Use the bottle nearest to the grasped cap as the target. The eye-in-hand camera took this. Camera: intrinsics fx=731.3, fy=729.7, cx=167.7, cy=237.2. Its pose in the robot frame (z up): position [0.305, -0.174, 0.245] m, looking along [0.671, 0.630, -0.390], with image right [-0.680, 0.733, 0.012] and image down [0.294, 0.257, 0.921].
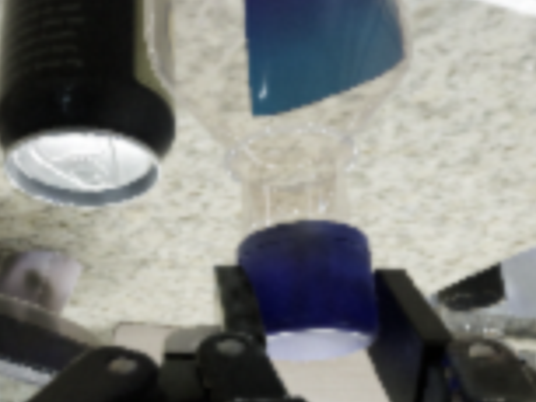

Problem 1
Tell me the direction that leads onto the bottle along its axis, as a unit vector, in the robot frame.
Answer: [0.00, 0.00, -1.00]

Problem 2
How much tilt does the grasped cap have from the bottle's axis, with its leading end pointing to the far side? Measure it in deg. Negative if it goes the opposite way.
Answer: 2

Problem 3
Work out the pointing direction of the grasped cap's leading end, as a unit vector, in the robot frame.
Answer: [0.02, 0.03, -1.00]

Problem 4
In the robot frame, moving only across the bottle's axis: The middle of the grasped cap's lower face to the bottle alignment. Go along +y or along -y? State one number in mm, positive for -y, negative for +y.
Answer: 0.0

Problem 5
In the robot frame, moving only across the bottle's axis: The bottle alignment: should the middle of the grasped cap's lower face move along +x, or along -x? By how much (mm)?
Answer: 0.9 mm +x

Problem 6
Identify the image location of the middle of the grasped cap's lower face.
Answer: (301, 248)

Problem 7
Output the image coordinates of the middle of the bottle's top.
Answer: (297, 232)

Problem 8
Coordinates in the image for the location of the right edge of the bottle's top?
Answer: (352, 227)

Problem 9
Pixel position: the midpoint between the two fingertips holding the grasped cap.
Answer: (302, 304)

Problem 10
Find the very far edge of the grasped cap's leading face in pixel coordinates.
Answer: (303, 272)

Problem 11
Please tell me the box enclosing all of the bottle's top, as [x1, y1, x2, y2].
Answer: [243, 210, 352, 252]

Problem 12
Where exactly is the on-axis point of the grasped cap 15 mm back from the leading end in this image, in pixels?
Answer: (307, 309)

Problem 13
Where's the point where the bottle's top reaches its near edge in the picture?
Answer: (294, 210)

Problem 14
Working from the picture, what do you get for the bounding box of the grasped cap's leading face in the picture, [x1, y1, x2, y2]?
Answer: [235, 219, 368, 272]

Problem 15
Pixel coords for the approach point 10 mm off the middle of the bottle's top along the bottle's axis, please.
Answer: (300, 272)

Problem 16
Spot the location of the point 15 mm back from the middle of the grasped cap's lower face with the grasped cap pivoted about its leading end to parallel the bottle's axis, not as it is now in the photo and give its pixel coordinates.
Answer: (307, 310)

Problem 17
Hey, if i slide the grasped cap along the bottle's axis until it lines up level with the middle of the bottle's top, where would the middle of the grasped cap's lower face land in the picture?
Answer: (299, 231)

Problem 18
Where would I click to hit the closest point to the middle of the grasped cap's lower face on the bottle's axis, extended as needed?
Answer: (298, 249)
